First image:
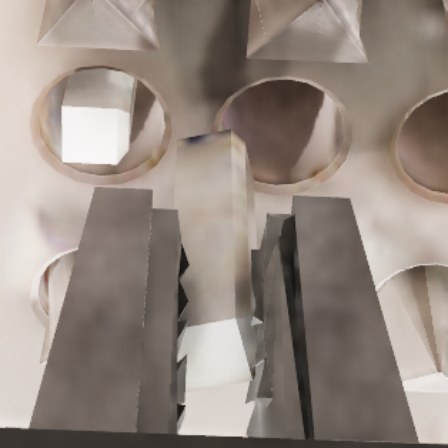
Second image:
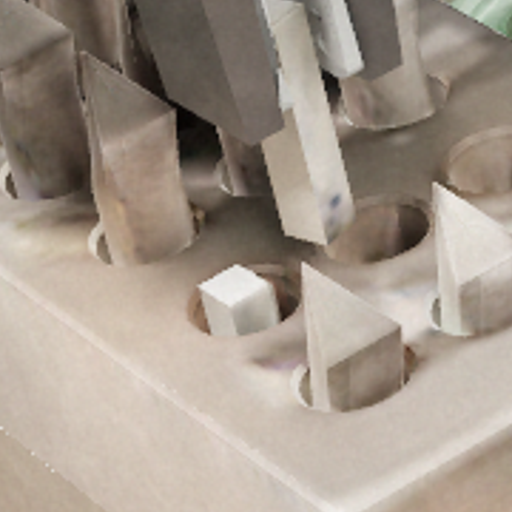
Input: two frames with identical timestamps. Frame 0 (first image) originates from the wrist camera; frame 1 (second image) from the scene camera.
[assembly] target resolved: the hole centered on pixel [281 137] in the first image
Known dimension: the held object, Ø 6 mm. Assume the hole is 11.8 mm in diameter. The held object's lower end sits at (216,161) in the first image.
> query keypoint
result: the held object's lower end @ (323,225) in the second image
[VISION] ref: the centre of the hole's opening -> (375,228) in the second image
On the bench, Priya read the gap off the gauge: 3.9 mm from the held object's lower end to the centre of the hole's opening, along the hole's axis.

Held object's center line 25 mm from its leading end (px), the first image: (217,339)
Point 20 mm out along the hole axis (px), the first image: (290,270)
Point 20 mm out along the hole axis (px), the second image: (336,70)
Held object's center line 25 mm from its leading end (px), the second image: (272,22)
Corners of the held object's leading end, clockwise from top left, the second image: (284,234), (320,205), (362,216), (327,245)
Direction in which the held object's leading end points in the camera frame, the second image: [0.23, 0.84, 0.50]
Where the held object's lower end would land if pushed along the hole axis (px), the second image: (331,255)
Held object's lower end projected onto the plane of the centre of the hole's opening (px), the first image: (216,137)

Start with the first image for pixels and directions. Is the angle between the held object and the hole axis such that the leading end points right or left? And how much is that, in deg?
Left, 1°

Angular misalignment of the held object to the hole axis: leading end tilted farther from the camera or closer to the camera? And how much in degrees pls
Farther, 1°

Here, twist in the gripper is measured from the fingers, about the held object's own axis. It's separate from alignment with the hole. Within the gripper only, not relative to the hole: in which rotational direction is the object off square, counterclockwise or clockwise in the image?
Counterclockwise
